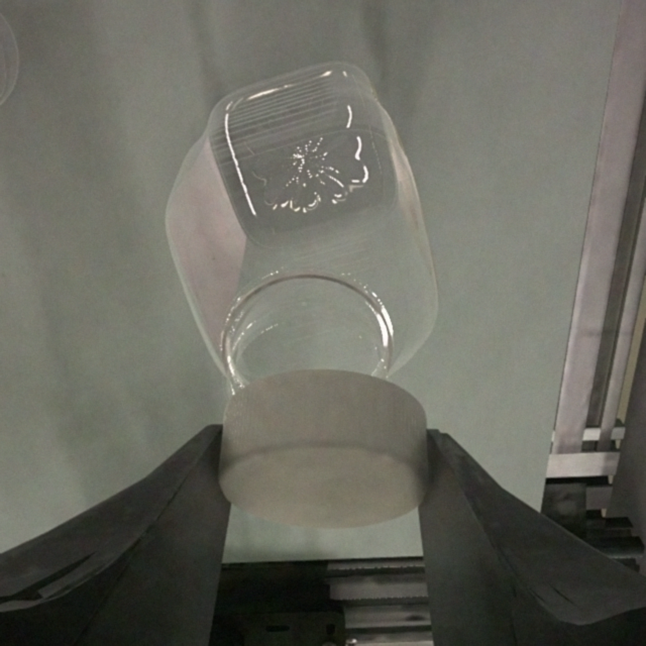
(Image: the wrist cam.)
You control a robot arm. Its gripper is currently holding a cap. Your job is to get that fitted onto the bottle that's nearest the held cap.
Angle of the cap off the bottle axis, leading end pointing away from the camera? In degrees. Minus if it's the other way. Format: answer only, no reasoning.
-26
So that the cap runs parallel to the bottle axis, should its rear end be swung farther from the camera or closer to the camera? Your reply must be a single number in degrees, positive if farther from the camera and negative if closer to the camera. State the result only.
-26
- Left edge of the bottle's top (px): [226, 388]
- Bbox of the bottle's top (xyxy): [227, 315, 388, 451]
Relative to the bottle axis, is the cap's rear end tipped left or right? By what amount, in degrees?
4° left
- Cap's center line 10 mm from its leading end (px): [323, 466]
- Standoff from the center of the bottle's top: 13.7 mm
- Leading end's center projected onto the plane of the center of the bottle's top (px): [323, 387]
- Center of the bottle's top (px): [307, 386]
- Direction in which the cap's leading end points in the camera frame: [0.03, -0.81, 0.59]
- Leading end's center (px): [325, 422]
